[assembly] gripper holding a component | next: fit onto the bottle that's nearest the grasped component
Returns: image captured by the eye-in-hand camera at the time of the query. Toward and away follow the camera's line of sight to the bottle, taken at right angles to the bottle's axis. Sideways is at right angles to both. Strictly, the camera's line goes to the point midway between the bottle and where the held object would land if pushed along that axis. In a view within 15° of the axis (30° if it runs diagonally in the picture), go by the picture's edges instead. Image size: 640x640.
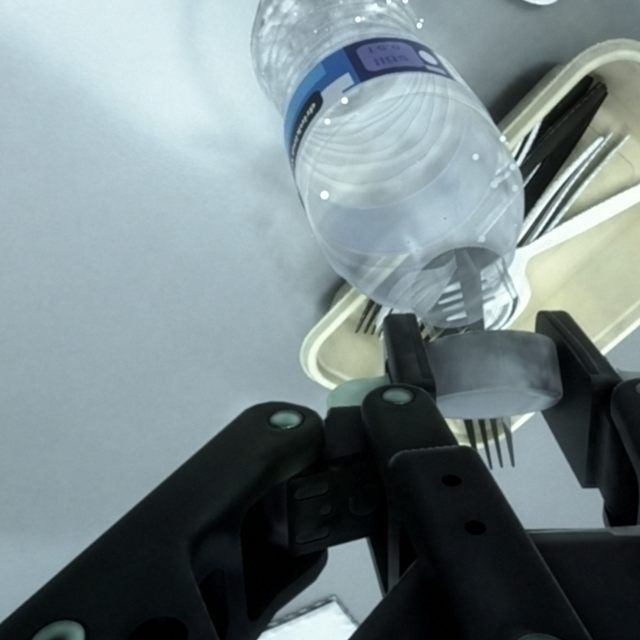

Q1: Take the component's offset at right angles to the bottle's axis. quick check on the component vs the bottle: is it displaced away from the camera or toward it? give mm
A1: toward the camera, 5.4 mm

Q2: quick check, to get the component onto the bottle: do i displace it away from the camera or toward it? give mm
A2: away from the camera, 5.4 mm

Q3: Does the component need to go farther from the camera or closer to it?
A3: Farther from the camera, by 5.4 mm.

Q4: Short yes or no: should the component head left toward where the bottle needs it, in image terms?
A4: No

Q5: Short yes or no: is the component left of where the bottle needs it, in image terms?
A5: Yes

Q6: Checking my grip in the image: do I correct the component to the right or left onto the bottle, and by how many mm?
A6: Right, 1.5 mm

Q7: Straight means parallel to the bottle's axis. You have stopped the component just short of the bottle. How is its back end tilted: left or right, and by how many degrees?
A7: Left, 19.9°

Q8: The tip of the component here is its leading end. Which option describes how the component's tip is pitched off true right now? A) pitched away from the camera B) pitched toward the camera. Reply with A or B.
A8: B
